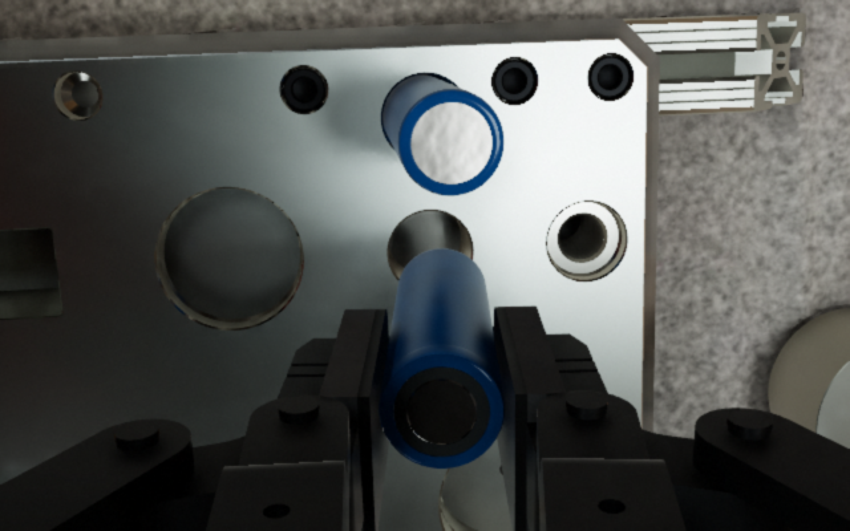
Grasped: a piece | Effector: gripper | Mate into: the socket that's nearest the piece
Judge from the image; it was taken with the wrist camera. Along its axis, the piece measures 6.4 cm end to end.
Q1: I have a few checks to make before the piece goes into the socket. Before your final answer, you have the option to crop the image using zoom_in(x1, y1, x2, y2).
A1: zoom_in(310, 200, 580, 470)
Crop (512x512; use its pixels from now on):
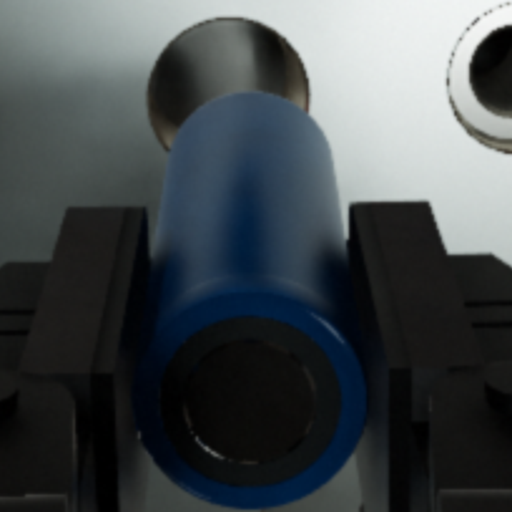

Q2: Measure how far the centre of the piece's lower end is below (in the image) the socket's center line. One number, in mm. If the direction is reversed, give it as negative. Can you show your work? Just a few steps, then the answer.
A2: Leading end at [250, 170], socket at [228, 98]
Gap along the axis ≈ 18.9 mm
Pushed straight in, it lands at [232, 130]
Its miss has a component of 32.2 px toward the bottom of the picture
Scale that way ≈ 8.29 px/mm
Offset = 32.2 / 8.29 = 3.9 mm
Answer: 3.9

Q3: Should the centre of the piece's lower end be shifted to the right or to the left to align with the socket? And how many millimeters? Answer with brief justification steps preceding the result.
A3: Leading end at [250, 170], socket at [228, 98]
Gap along the axis ≈ 18.9 mm
Pushed straight in, it lands at [232, 130]
Its miss has a component of 4.3 px to the right
Scale that way ≈ 8.42 px/mm
Offset = 4.3 / 8.42 = 0.5 mm
Answer: left, 0.5 mm

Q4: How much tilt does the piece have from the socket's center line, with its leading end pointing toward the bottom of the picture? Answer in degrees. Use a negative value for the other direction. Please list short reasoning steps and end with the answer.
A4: Leading end at [250, 170]
50 mm back along its center line: [249, 337]
If it were straight, that would be at [316, 322]
The difference has a component of 14.5 px toward the bottom of the picture
At about 11.54 px/mm, that's 14.5 / 11.54 = 1.3 mm
Its rear end leans asin(1.3 / 50) = 1° that way, so its leading end points toward the top of the picture
Answer: -1

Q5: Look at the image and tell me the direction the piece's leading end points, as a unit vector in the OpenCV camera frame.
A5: [0.02, -0.25, 0.97]

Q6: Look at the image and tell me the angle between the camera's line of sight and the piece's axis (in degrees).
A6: 16 deg

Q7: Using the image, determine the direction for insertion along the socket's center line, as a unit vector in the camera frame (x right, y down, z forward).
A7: [-0.09, -0.23, 0.97]

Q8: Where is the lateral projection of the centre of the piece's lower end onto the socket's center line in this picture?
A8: [245, 135]
